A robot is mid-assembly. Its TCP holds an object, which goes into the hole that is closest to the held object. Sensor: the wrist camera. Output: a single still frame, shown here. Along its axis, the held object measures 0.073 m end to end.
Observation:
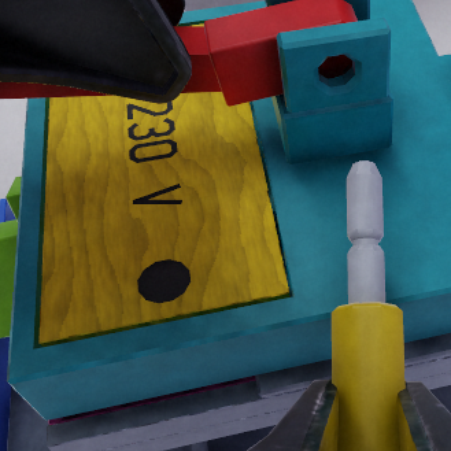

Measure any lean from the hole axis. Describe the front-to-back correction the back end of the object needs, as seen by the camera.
Leaning toward the camera

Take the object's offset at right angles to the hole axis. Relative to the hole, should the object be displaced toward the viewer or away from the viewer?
Away from the viewer

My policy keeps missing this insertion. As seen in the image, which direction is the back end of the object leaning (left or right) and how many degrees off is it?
Left, 14.7 degrees
